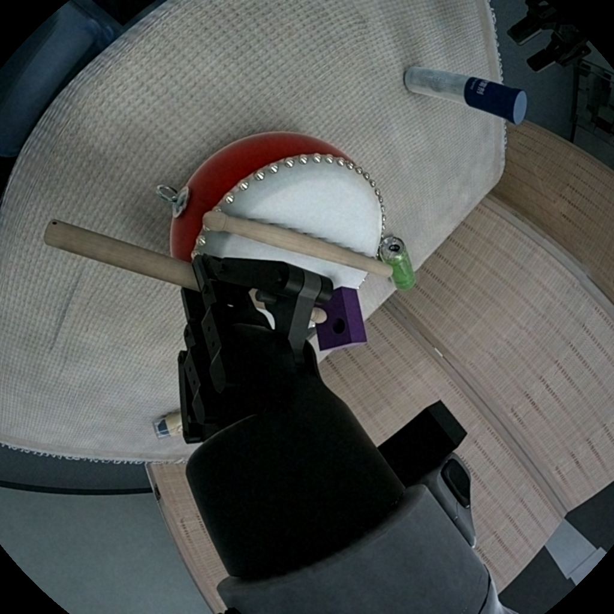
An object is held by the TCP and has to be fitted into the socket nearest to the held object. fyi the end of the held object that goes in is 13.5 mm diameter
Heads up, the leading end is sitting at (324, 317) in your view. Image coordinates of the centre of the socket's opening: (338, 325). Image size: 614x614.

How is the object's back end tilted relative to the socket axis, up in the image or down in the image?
Up

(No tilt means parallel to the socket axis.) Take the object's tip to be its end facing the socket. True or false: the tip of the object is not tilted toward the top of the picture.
True

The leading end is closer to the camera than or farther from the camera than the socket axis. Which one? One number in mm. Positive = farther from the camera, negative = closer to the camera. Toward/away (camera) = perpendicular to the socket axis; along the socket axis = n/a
1

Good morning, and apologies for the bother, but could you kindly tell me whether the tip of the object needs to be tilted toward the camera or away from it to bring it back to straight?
Away

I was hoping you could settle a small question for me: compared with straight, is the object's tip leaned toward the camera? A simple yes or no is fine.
Yes
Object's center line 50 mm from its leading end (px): (281, 304)
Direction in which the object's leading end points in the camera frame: [0.76, 0.24, 0.61]
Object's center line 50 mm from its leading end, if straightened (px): (283, 315)
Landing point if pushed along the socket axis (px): (337, 318)
